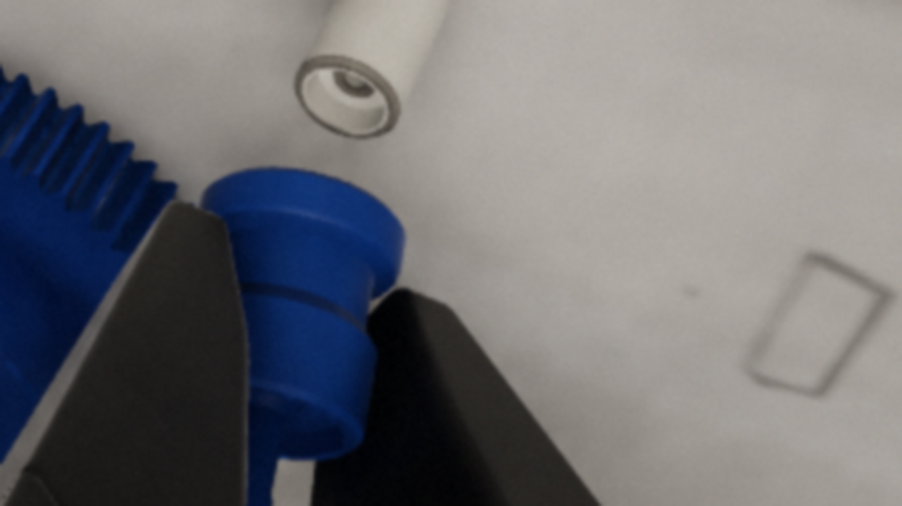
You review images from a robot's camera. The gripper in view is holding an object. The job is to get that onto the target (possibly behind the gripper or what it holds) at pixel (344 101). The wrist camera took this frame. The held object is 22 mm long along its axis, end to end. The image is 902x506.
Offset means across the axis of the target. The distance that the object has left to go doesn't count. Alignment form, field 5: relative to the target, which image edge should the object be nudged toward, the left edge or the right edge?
Left edge

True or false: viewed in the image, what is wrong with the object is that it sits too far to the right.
True

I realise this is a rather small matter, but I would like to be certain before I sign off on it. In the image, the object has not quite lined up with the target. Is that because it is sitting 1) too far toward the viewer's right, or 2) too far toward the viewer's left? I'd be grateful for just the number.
1

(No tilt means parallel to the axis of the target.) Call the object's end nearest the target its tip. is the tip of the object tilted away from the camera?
no

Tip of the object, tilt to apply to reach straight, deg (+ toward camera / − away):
-8°

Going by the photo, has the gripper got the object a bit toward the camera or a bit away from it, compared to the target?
A bit toward the camera, 1.7 mm.

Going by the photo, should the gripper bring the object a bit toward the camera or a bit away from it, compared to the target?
A bit away from the camera, 1.7 mm.

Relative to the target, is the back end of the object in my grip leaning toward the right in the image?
Yes

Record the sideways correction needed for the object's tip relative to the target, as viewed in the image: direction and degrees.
Right, 13°
